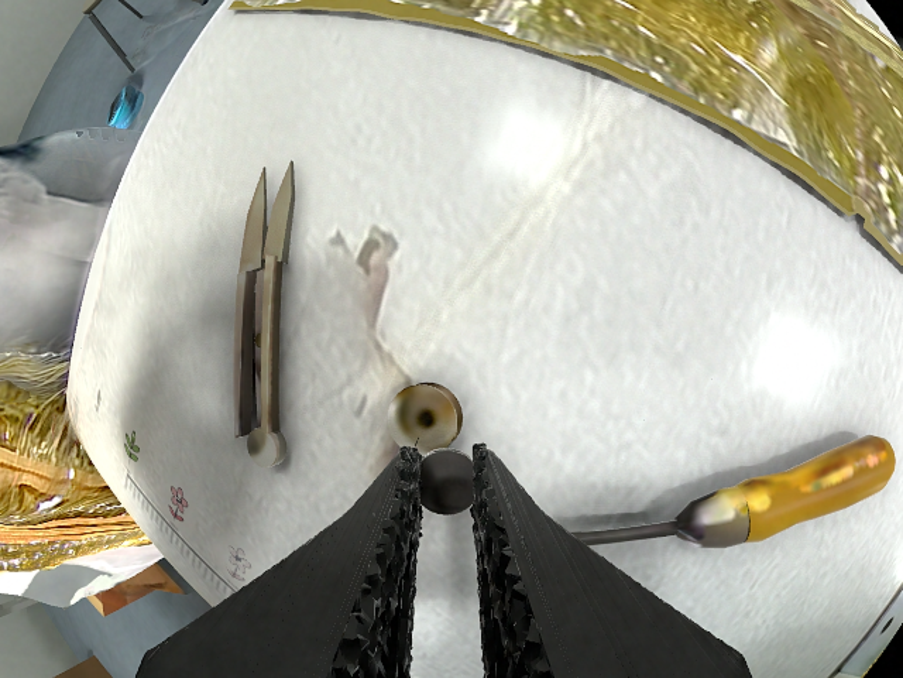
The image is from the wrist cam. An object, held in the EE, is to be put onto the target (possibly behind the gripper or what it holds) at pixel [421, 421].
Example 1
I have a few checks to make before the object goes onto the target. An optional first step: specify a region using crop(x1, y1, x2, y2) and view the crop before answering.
crop(360, 280, 620, 540)
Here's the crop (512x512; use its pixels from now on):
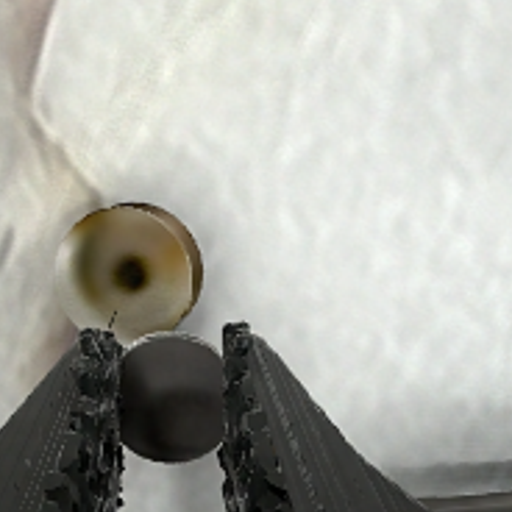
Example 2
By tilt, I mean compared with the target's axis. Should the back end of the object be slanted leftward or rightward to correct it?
It should be slanted leftward.
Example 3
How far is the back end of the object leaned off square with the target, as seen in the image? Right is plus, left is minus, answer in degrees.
14°
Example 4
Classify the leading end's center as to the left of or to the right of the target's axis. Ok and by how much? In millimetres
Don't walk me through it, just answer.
15.1 mm right
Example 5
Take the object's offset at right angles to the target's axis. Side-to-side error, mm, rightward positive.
15.1 mm
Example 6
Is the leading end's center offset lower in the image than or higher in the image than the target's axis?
lower
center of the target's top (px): (121, 279)
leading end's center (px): (171, 393)
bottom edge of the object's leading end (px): (171, 454)
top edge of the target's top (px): (120, 206)
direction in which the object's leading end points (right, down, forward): [0.00, 0.09, 1.00]
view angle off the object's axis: 15 degrees
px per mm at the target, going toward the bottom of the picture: 6.0
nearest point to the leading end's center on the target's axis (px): (61, 313)
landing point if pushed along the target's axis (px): (212, 343)
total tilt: 15 degrees
